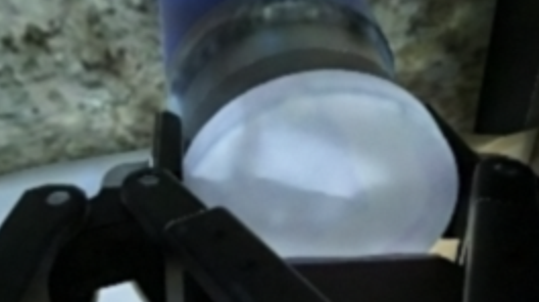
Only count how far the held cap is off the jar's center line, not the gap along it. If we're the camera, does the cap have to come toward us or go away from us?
toward us
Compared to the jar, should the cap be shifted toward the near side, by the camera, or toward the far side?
Toward the near side, 3 mm.
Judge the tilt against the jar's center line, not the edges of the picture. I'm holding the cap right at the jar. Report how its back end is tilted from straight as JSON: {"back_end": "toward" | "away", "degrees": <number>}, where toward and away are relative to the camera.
{"back_end": "toward", "degrees": 10}
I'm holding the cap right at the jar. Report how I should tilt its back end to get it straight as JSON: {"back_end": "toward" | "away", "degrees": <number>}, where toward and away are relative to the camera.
{"back_end": "away", "degrees": 10}
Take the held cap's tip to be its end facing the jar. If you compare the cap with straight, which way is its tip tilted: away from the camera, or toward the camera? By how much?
Away from the camera, 10 degrees
